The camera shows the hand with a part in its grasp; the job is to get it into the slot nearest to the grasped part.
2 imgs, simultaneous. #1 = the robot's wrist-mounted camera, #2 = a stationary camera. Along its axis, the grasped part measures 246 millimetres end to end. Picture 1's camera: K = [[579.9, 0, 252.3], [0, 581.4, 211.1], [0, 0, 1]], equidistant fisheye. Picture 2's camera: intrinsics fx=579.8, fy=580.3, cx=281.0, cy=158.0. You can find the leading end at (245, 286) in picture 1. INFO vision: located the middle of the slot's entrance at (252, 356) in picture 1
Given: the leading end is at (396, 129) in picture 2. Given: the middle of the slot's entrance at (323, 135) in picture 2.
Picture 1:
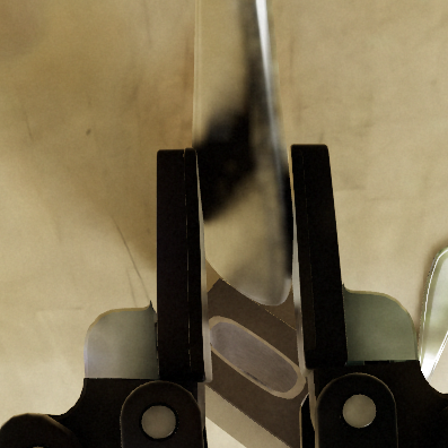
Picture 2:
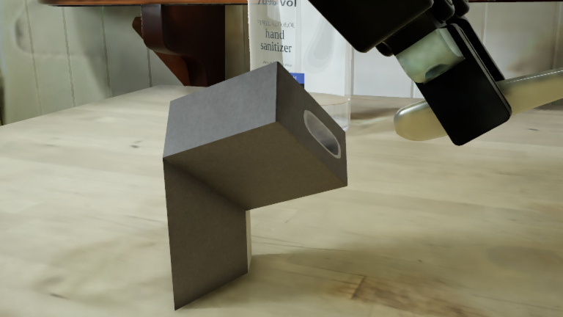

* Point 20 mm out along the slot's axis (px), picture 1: (248, 327)
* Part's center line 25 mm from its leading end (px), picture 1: (241, 225)
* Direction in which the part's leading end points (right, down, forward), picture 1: [0.02, 0.57, 0.82]
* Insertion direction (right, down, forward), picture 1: [0.04, 0.57, 0.82]
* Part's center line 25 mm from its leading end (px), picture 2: (460, 111)
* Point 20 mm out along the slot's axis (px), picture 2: (368, 121)
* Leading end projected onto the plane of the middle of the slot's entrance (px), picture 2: (327, 148)
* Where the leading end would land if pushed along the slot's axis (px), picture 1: (250, 336)

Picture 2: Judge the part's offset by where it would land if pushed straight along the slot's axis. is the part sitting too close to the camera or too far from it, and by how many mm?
too far from the camera, 0.8 mm

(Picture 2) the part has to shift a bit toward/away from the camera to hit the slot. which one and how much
toward, 0.8 mm

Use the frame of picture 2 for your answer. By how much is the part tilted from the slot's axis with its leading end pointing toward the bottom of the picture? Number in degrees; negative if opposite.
0

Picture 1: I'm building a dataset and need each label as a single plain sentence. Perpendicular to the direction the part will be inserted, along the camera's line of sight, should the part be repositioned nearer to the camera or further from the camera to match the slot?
It should be repositioned nearer to the camera.
